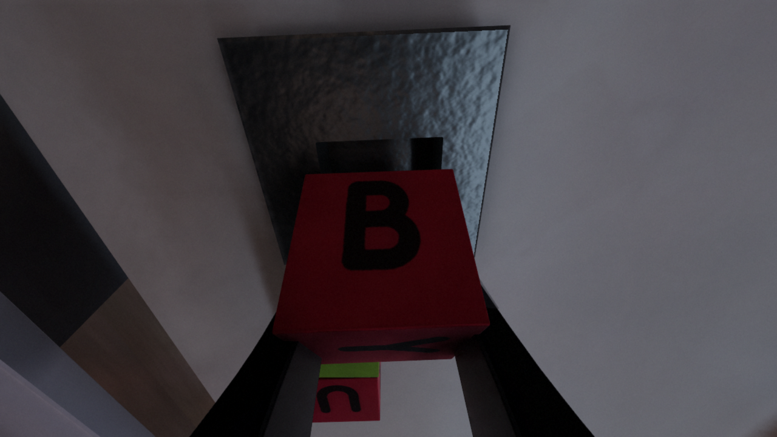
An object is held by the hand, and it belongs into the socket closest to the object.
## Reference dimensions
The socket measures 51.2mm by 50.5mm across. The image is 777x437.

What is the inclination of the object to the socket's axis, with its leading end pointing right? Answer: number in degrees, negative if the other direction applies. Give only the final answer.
-1.5
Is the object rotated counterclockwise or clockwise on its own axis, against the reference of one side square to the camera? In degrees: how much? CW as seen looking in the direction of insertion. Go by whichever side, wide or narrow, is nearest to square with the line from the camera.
counterclockwise, 1.4°
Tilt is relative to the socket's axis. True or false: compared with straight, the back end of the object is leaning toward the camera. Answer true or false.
false
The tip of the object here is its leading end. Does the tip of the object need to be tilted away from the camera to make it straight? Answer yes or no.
yes
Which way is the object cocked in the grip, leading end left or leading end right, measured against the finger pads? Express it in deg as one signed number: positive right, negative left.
-0.2
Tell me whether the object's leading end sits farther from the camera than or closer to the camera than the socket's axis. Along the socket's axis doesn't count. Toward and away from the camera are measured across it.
farther
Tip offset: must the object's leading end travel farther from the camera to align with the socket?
no
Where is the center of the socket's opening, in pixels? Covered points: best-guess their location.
(382, 196)
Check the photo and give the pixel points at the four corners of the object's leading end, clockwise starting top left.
(305, 173), (453, 167), (435, 242), (332, 246)
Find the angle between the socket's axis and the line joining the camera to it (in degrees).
25.3°
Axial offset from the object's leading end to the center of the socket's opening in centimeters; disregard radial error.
1.15 cm
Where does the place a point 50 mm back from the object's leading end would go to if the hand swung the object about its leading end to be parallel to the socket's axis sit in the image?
(381, 310)
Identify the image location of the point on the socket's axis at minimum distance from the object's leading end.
(382, 208)
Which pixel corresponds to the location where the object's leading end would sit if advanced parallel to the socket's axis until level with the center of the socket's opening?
(382, 202)
